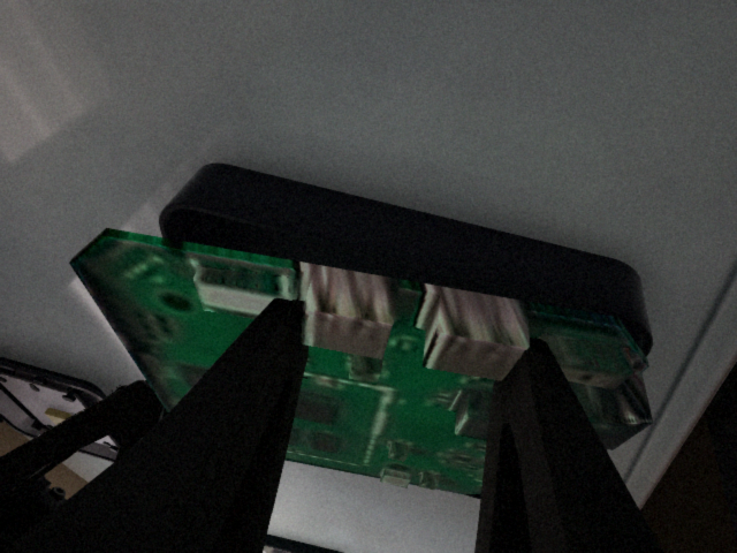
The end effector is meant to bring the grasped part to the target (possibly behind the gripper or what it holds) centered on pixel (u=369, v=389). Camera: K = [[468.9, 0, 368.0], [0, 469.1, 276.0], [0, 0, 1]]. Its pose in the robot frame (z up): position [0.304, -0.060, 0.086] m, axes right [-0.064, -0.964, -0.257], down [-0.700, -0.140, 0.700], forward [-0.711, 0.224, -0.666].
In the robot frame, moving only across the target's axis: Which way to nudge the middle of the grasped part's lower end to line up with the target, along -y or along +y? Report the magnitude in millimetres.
-y, 2 mm
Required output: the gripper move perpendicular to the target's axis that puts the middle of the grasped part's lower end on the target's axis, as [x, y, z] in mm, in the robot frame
[-16.1, -1.6, 0.0]
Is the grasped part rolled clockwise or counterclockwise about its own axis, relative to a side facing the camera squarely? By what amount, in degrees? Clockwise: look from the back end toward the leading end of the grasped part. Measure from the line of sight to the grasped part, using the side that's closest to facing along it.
Counterclockwise, 2.6°
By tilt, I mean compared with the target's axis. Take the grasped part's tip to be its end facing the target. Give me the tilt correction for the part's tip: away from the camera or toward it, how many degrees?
Away from the camera, 3.5°
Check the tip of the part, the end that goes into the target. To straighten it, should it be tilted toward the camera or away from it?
Away from it
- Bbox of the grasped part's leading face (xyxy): [48, 217, 682, 495]
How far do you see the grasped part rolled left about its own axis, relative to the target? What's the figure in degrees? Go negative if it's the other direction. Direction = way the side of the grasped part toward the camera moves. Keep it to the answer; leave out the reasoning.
0.2
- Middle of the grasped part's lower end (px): (344, 402)
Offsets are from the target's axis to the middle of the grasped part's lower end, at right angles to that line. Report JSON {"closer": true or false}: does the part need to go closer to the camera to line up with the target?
{"closer": false}
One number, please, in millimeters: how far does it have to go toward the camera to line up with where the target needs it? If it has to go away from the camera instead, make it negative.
-15 mm
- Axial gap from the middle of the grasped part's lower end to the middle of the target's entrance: 14 mm
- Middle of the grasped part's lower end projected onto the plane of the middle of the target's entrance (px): (359, 356)
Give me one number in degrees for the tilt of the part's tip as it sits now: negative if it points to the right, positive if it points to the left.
+6.3°
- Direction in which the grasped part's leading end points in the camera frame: [0.16, -0.77, 0.62]
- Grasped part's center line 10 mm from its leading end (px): (336, 442)
